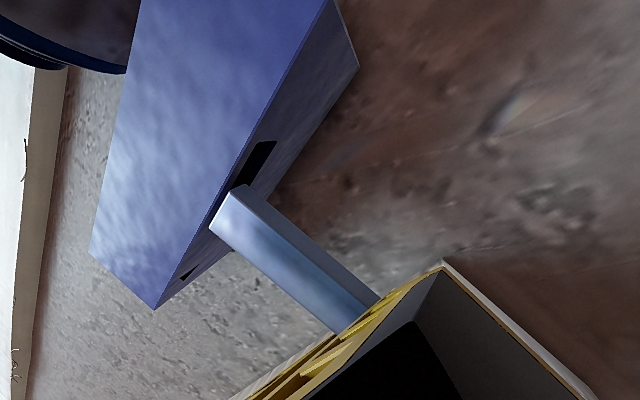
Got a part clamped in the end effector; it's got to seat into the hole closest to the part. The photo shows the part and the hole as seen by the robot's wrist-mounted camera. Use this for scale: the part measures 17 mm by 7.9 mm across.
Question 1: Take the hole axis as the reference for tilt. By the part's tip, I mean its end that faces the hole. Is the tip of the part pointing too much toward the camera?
Yes

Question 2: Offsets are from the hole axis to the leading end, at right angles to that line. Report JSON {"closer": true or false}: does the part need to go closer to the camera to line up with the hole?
{"closer": true}

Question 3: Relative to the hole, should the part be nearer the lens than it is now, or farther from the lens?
Nearer

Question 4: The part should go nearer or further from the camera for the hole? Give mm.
Nearer, 3 mm.

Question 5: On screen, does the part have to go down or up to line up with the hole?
Up

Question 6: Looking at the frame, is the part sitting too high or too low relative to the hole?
Too low
